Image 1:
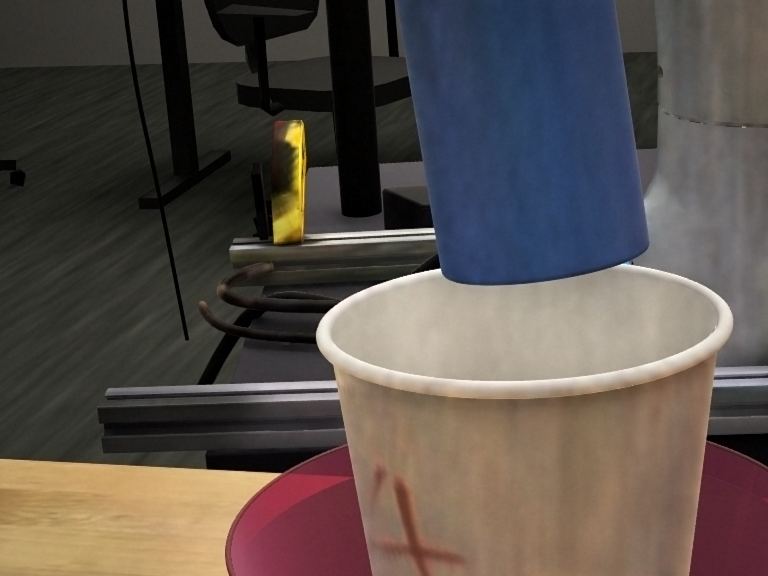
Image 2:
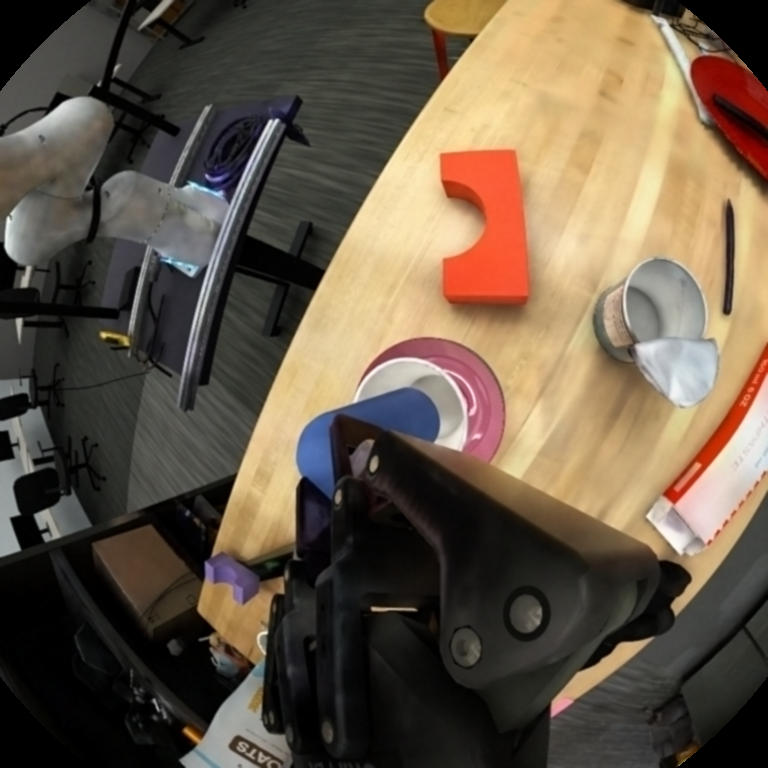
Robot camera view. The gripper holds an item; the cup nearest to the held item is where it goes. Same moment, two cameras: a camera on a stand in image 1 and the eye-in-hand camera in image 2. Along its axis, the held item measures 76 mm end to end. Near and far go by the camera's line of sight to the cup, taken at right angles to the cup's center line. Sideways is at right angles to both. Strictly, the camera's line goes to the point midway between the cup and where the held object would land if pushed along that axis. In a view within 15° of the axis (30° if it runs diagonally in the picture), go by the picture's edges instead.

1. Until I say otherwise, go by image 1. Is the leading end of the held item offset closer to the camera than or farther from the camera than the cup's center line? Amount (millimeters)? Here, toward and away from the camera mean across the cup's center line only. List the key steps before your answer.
Image 1: leading end at [545, 261], cup at [522, 314]
Image 2: leading end at [408, 420], cup at [406, 422]
Let g be the gap along the axis, d the offset away from image 1's camera, and s the offset to the right in image 1
s ≈ 4.7 mm
In image 1 it looks 10.2 mm out along the axis: 0.95 g + 0.31 d = 10.2
In image 2 it looks -0.5 mm across the axis (down is positive): -0.78 d - 0.62 s = -0.5
Solving: g = 11.7 mm, d = -3.1 mm
So: Closer, 3.1 mm

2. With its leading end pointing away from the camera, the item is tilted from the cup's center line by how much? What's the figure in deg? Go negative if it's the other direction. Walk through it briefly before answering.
If it were straight, the item would be seen about 74° from end-on
It's seen about 79° from end-on
Its tail end leans 79 - 74 = 5° farther from the camera, so its leading end points closer to the camera
So: -5

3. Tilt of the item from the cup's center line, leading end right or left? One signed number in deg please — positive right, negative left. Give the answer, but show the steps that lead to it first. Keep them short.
Leading end at [545, 261]
30 mm back along its center line: [524, 105]
If it were straight, that would be at [542, 106]
The difference has a component of 18.0 px left
At about 5.37 px/mm, that's 18.0 / 5.37 = 3.4 mm
Its tail end leans asin(3.4 / 30) = 7° that way, so its leading end points right
So: 7

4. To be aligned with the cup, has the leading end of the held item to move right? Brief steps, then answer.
Leading end at [545, 261], cup at [522, 314]
Gap along the axis ≈ 11.8 mm
Pushed straight in, it lands at [547, 319]
Its miss has a component of 24.4 px right
Scale that way ≈ 5.16 px/mm
Offset = 24.4 / 5.16 = 4.7 mm
So: No
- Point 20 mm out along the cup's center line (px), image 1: [519, 216]
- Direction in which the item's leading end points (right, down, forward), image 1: [0.15, 0.97, 0.20]
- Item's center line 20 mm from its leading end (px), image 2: [394, 428]
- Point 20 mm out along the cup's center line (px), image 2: [396, 428]
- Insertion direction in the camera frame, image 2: [0.34, -0.04, 0.94]
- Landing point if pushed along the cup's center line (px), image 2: [413, 417]

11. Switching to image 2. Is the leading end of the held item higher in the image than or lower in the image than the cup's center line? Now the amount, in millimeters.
Higher, 0.5 mm
